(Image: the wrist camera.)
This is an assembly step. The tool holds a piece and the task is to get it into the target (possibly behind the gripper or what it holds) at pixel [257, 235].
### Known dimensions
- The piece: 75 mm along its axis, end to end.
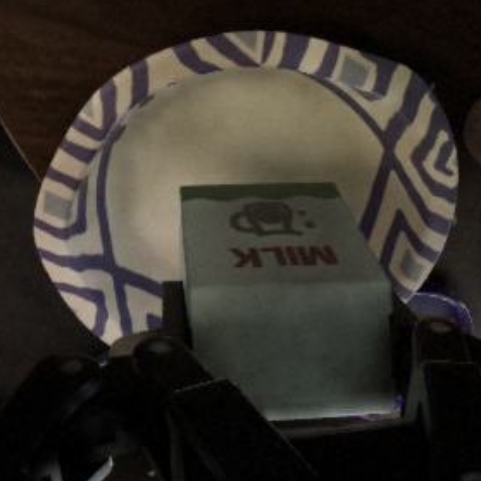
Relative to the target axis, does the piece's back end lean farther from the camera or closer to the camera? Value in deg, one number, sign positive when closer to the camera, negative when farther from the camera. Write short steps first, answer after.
If it were straight, the piece would be seen about 39° from end-on
It's seen about 35° from end-on
Its back end leans 39 - 35 = 4° closer to the camera, so its leading end points farther from the camera
Answer: 4
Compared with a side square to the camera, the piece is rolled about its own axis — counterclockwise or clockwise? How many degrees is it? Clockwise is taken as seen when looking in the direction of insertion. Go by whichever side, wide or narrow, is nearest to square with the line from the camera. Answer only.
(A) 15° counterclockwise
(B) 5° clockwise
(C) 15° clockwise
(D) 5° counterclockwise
C
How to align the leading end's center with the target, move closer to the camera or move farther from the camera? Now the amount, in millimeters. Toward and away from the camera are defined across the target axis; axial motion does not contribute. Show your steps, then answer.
Leading end at (252, 246), target at (257, 235)
Gap along the axis ≈ 4.6 mm
Pushed straight in, it lands at (250, 238)
Its miss has a component of 1.6 px farther from the camera
Scale that way ≈ 2.27 px/mm
Offset = 1.6 / 2.27 = 0.7 mm
Answer: Closer, 0.7 mm
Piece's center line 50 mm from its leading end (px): (278, 348)
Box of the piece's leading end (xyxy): [178, 180, 333, 306]
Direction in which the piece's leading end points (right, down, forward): [-0.05, -0.56, 0.82]
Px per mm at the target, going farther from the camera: 2.3
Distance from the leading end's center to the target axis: 2.5 mm
